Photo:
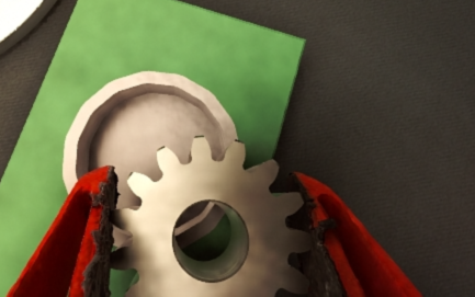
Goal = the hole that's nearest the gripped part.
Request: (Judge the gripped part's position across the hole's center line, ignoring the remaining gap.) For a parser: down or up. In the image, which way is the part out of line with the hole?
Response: down
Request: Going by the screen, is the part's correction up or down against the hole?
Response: The correction is up on the screen.
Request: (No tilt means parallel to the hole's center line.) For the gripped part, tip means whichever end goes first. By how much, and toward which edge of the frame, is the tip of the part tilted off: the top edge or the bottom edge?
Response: 4° toward the bottom edge
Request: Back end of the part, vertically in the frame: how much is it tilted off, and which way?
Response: 4°, up
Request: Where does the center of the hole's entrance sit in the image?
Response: [151, 157]
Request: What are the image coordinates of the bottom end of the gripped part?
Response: [202, 230]
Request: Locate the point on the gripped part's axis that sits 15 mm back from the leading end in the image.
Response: [206, 235]
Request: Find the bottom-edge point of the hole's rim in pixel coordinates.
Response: [150, 240]
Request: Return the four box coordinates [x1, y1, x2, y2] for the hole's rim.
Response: [76, 83, 228, 239]
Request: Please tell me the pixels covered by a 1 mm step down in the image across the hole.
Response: 3.6
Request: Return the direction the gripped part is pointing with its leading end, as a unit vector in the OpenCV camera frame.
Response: [0.00, 0.29, 0.96]
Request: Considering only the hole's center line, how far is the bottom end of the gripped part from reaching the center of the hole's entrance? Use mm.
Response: Hard to tell from nearly end-on: roughly 1 to 13 mm. A look from the side would settle it.
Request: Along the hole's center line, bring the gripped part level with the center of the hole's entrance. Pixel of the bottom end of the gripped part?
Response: [202, 228]
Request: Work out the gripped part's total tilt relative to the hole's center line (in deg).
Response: 4
